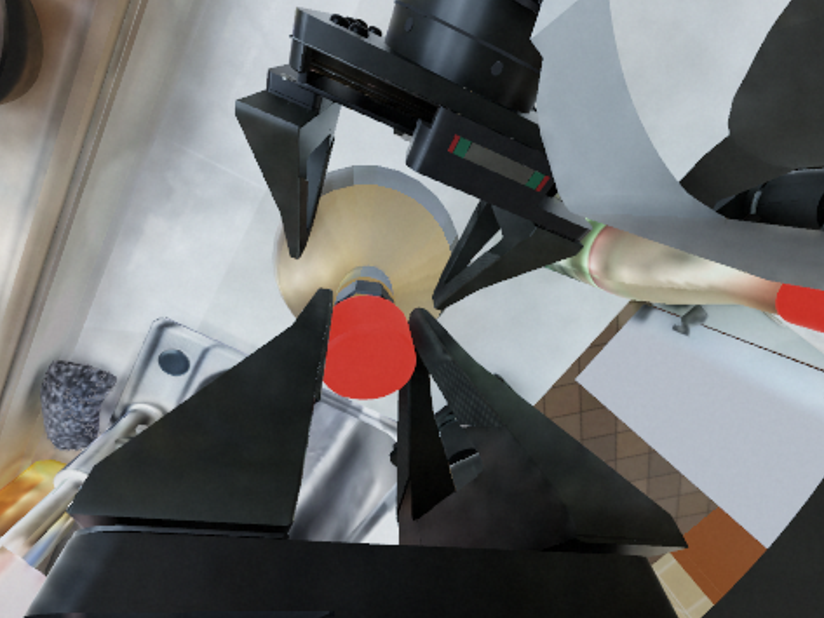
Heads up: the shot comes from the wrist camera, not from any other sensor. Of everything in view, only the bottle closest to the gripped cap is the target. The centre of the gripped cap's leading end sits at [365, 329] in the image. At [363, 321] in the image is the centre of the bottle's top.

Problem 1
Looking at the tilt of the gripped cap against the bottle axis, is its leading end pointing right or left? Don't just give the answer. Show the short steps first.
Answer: Leading end at [365, 329]
20 mm back along its center line: [367, 368]
If it were straight, that would be at [363, 355]
The difference has a component of 3.9 px right
At about 3.2 px/mm, that's 3.9 / 3.2 = 1.2 mm
Its tail end leans asin(1.2 / 20) = 3° that way, so its leading end points left
So: Left

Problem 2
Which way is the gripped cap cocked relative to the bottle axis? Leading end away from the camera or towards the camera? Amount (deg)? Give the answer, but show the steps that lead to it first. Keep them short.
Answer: If it were straight, the gripped cap would be seen about 24° from end-on
It's seen about 38° from end-on
Its tail end leans 38 - 24 = 14° away from the camera, so its leading end points towards the camera
So: Towards, 14°

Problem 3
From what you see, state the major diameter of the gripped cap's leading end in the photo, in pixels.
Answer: 85 px

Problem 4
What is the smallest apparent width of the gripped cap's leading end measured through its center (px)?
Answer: 67 px

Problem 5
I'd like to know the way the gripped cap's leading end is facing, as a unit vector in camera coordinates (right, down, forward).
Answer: [-0.08, -0.52, 0.85]

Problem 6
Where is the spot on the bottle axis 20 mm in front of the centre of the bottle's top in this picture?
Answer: [362, 344]

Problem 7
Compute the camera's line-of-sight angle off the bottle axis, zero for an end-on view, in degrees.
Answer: 22°

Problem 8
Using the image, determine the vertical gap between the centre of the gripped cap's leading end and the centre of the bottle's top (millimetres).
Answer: 7.7 mm

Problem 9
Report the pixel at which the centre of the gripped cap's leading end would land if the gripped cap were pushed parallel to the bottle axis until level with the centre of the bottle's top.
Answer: [365, 321]

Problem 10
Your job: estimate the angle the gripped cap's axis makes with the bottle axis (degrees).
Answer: 14°
